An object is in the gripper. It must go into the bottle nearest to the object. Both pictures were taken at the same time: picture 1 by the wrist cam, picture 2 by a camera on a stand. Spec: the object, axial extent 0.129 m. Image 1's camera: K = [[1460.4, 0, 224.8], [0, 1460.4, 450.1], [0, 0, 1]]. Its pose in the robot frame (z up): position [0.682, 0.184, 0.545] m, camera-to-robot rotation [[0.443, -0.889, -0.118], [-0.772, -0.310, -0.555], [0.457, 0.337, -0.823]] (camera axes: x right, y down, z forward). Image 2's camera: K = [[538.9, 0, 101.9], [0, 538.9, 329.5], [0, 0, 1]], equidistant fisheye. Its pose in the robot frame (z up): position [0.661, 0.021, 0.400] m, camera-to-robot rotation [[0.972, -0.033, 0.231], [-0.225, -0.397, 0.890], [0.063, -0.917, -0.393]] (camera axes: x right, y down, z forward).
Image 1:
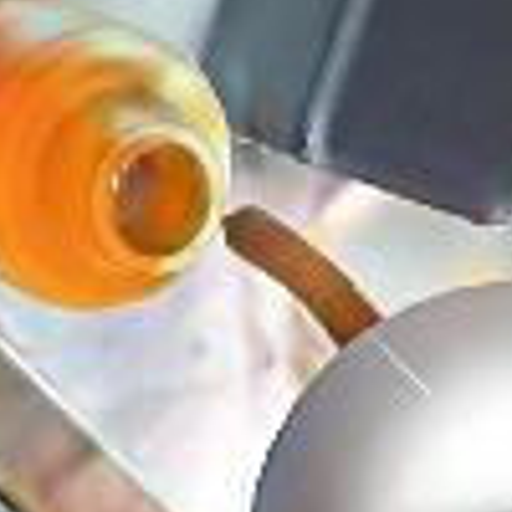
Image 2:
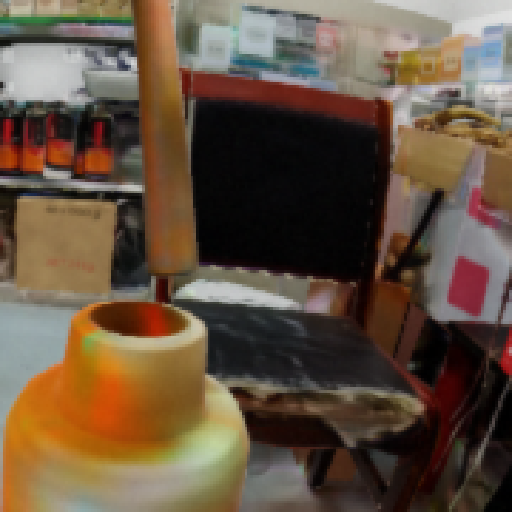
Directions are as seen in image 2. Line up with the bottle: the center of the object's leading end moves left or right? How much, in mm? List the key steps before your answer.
Leading end at (173,277), bottle at (139,318)
Gap along the axis ≈ 9.2 mm
Pushed straight in, it lands at (166,340)
Its miss has a component of 29.4 px right
Scale that way ≈ 6.88 px/mm
Offset = 29.4 / 6.88 = 4.3 mm
=> Left, 4.3 mm
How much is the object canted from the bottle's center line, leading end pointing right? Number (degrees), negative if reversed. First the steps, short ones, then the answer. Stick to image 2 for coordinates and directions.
Leading end at (173,277)
30 mm back along its center line: (147,57)
If it were straight, that would be at (195,48)
The difference has a component of 47.4 px left
At about 7.83 px/mm, that's 47.4 / 7.83 = 6.1 mm
Its rear end leans asin(6.1 / 30) = 12° that way, so its leading end points right
=> +12
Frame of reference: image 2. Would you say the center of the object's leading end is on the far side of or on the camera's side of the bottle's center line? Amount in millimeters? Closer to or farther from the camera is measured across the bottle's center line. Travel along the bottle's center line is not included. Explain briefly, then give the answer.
Image 2: leading end at (173,277), bottle at (139,318)
Image 1: leading end at (247,229), bottle at (162,200)
Let g be the gap along the axis, d the offset away from image 2's camera, and s the offset to the right in image 2
s ≈ 4.3 mm
In image 2 it looks 5.8 mm out along the axis: 0.93 g + 0.37 d - 0.01 s = 5.8
In image 1 it looks 11.6 mm out along the axis: 0.46 g - 0.82 d + 0.33 s = 11.6
Solving: g = 9.2 mm, d = -7.3 mm
=> Camera's side, 7.3 mm
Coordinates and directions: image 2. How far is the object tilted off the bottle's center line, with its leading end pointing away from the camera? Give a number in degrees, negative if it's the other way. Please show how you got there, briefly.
If it were straight, the object would be seen about 73° from end-on
It's seen about 84° from end-on
Its rear end leans 84 - 73 = 11° away from the camera, so its leading end points towards the camera
=> -11
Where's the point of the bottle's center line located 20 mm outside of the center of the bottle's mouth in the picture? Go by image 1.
(231,233)
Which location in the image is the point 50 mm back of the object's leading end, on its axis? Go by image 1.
(353,341)
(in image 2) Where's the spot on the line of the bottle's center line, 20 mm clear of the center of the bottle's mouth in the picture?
(151,186)
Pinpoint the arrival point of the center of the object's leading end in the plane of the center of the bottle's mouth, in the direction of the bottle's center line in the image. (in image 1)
(215,215)
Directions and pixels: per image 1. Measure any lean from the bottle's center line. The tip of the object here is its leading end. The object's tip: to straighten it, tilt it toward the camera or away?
Toward, by 14°.
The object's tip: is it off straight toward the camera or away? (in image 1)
Away, by 14°.
